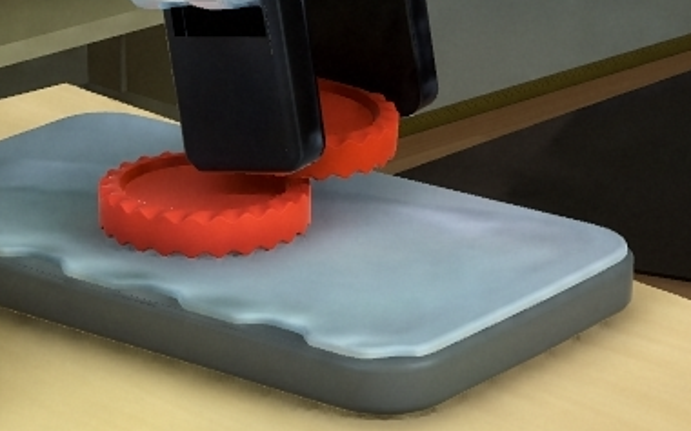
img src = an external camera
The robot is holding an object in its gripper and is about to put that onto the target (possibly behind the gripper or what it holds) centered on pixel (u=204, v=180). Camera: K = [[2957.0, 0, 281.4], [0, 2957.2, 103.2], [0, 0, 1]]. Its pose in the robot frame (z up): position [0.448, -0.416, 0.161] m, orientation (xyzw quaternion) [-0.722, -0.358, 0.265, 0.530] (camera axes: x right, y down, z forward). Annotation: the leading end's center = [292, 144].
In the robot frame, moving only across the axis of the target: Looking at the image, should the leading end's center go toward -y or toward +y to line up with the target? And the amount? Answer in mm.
17 mm -y
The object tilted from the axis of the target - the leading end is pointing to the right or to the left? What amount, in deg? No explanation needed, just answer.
4° left
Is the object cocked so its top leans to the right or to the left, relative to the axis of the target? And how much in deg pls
4° right
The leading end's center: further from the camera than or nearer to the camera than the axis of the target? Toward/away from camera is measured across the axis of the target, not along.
Further
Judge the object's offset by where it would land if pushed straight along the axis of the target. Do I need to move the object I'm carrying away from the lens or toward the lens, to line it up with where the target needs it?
I need to move it toward the lens.
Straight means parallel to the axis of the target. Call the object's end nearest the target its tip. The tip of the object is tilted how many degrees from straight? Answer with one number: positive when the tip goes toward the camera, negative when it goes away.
-2°
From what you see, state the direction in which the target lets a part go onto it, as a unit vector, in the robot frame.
[0.00, 0.00, -1.00]
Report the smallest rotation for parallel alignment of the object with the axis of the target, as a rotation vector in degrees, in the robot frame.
[2, -4, 0]
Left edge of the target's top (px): [97, 181]
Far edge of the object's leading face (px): [290, 109]
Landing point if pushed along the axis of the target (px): [292, 158]
